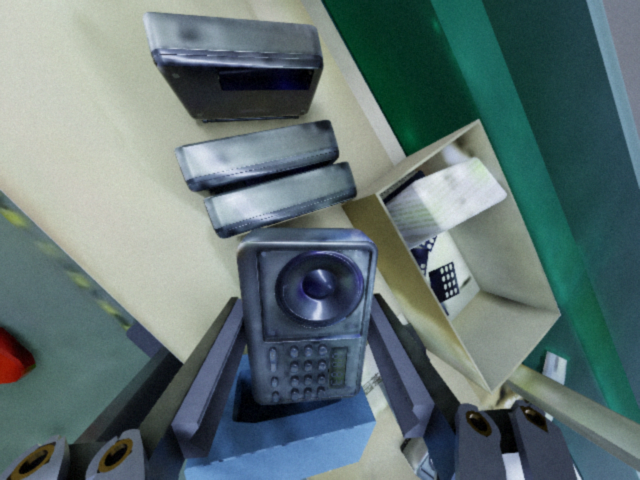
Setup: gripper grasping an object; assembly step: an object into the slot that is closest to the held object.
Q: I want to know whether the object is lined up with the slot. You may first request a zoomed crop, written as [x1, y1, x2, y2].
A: [170, 150, 490, 470]
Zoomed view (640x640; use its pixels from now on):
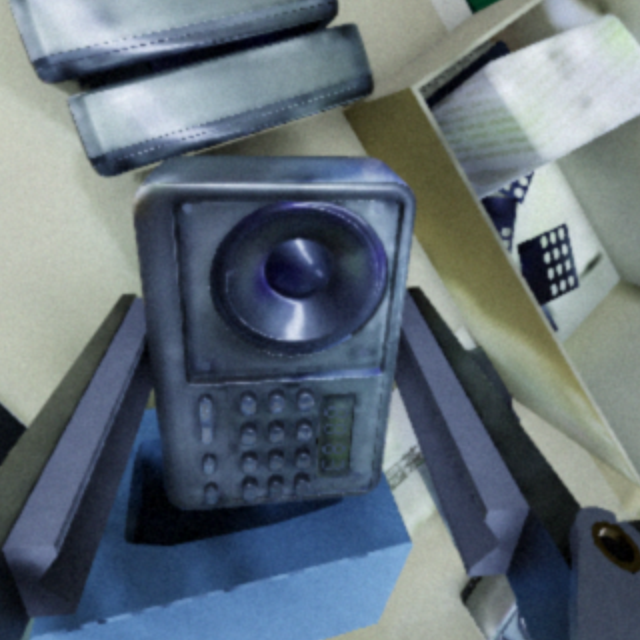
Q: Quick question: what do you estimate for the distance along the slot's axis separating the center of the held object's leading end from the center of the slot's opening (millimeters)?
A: 5.8 mm
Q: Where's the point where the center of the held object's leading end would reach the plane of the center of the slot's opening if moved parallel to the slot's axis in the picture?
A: (272, 473)
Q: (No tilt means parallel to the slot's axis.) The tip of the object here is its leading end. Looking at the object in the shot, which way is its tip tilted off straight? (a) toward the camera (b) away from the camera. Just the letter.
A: a
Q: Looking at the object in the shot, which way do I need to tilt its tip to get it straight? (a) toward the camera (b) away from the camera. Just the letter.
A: b
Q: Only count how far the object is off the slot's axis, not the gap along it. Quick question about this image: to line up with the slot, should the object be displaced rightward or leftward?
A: It should be displaced leftward.
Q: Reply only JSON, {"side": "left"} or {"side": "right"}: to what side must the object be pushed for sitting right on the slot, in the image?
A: {"side": "left"}
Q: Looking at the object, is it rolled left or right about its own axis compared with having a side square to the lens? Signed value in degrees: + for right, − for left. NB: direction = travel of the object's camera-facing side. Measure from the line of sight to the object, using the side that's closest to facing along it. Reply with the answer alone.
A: 2
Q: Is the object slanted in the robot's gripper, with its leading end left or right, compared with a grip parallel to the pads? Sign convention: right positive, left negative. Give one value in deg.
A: 0
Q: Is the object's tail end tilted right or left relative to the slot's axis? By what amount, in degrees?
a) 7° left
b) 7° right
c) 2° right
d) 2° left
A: a
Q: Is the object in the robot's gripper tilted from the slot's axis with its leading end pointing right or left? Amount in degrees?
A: Right, 7°
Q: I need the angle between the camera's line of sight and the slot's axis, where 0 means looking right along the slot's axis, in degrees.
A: 30°
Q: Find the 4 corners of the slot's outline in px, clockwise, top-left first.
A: (136, 441), (320, 416), (348, 508), (119, 557)
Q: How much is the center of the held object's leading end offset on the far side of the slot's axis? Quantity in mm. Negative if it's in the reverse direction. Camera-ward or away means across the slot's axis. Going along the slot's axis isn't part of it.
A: 1.9
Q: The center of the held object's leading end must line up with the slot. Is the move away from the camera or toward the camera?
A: Toward
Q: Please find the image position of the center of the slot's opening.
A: (238, 473)
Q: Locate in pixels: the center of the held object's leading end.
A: (274, 463)
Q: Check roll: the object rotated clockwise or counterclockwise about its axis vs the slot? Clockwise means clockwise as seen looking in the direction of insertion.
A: Clockwise
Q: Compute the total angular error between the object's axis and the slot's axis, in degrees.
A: 8°
